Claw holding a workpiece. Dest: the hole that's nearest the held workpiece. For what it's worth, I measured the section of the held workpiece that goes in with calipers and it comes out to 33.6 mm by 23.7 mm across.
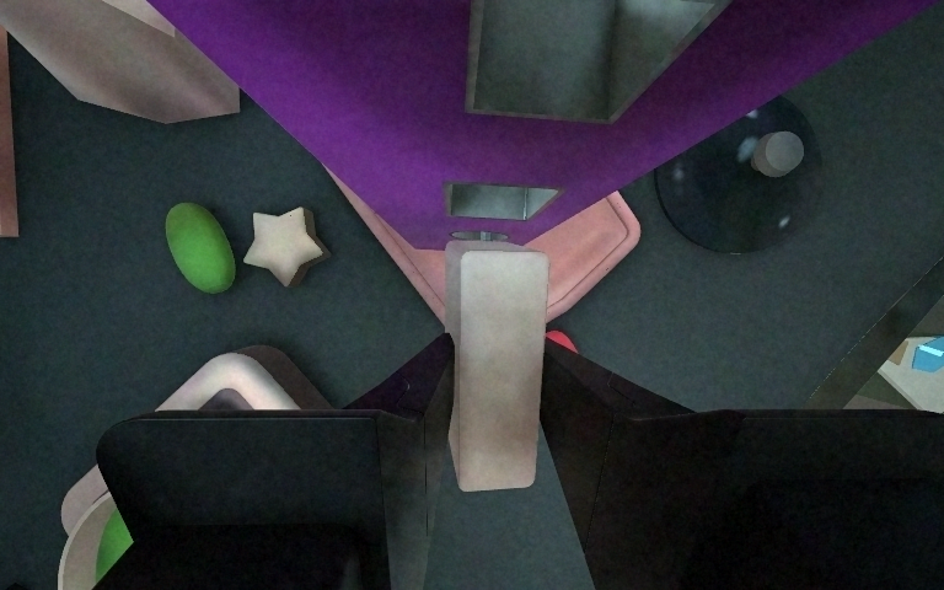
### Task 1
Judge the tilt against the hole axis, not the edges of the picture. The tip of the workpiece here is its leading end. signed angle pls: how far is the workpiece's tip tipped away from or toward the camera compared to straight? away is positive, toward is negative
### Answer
-12°
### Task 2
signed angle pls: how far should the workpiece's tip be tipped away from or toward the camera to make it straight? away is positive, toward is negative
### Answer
+12°
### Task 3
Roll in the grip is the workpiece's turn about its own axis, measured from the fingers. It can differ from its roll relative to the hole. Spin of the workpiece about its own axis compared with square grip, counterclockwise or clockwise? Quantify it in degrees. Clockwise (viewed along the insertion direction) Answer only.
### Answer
9° clockwise
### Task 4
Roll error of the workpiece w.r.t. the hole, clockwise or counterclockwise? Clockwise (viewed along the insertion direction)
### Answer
clockwise
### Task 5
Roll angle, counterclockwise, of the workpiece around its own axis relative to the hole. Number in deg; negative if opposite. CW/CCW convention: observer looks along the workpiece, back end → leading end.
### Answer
-9
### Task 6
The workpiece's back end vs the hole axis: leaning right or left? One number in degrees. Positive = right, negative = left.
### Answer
1
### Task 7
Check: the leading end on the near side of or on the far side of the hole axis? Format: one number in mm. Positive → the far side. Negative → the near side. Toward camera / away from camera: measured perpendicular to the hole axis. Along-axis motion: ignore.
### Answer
1.6
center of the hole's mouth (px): (495, 205)
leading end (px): (491, 244)
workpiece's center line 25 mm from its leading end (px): (488, 325)
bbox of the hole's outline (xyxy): [448, 182, 560, 220]
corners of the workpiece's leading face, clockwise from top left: (446, 239), (510, 239), (551, 250), (462, 250)
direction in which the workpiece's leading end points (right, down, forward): [0.03, -0.97, -0.24]
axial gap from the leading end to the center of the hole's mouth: 10.9 mm
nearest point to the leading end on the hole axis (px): (493, 243)
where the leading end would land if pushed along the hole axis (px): (493, 206)
